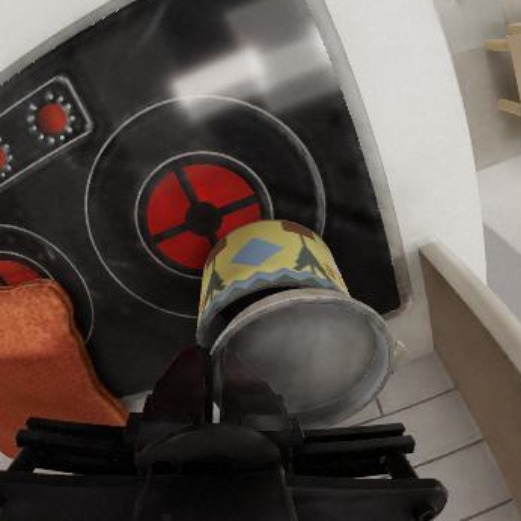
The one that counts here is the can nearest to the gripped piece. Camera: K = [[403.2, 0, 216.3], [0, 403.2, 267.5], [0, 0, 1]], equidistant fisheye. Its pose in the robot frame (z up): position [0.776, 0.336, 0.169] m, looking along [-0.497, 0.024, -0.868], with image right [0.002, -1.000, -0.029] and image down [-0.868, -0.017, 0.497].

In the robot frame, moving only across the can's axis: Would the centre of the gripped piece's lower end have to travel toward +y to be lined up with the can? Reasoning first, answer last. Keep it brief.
Move to the right ≈ -6.3 mm, along [0.23, -0.97, 0.00]
Move further from the camera ≈ 2.9 mm, along [-0.97, -0.23, 0.00]
y: -6.3 × -0.97 + 2.9 × -0.23 = 5.4 mm
=> yes
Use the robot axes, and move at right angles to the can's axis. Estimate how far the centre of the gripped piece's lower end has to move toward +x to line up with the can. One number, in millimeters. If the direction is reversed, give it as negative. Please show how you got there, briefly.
Move to the right ≈ -6.3 mm, along [0.23, -0.97, 0.00]
Move further from the camera ≈ 2.9 mm, along [-0.97, -0.23, 0.00]
x: -6.3 × 0.23 + 2.9 × -0.97 = -4.3 mm
=> -4.3
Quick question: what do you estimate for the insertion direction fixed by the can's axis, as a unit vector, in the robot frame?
[0.00, 0.00, -1.00]
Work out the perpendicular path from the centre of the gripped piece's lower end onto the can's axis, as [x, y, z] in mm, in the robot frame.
[-4.3, 5.5, 0.0]
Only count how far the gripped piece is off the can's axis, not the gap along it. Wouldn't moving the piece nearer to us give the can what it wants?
No
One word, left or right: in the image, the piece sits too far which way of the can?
right
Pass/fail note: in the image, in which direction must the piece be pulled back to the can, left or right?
Left
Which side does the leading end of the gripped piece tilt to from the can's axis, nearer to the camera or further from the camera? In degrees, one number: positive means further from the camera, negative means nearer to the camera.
0
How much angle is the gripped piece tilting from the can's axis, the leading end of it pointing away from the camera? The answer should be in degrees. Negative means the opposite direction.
0
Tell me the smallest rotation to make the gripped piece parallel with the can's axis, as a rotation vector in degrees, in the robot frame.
[-1, 0, 0]
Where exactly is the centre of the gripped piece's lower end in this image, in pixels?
(299, 357)
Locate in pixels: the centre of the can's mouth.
(280, 354)
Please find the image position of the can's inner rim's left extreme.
(202, 367)
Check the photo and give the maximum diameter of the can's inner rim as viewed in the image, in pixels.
158 px
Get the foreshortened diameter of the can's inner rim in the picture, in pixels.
117 px
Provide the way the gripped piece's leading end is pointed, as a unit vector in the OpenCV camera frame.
[0.01, -0.50, 0.87]
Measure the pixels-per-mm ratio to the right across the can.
2.7
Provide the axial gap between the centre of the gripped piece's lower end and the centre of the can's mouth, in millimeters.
6.1 mm
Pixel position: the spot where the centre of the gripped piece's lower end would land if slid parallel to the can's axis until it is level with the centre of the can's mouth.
(296, 345)
